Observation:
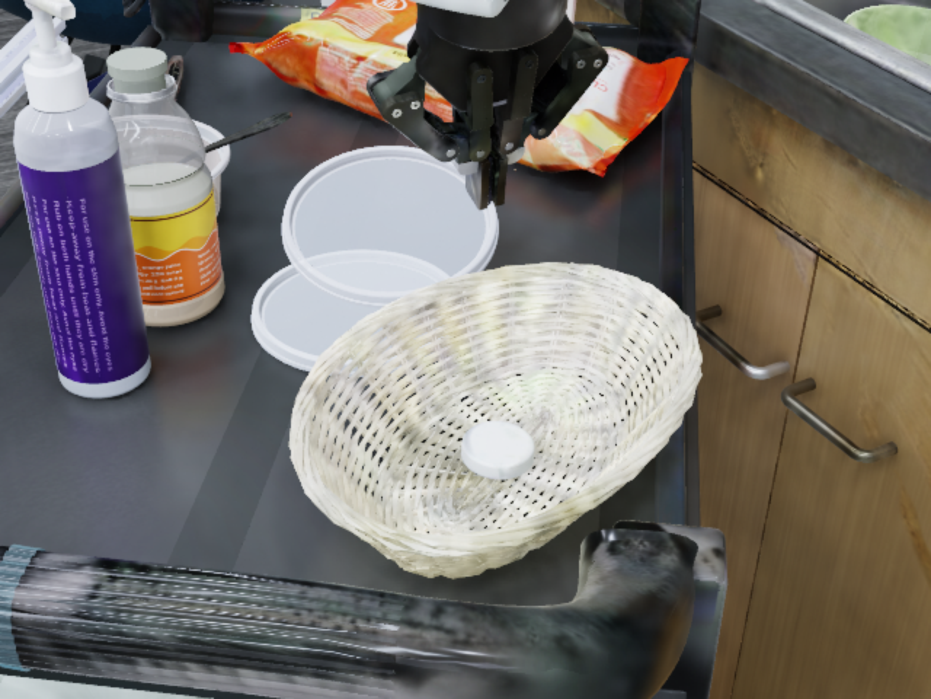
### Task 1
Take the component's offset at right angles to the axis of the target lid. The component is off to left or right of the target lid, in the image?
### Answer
Right
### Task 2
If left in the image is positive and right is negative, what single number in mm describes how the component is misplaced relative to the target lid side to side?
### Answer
-19.1 mm
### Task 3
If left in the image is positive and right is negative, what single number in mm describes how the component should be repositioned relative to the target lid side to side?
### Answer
+19.1 mm
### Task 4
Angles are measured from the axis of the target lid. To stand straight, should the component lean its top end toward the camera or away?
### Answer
away
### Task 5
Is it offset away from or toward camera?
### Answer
Away
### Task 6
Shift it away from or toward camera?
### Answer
Toward
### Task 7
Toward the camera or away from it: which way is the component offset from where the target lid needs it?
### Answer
Away
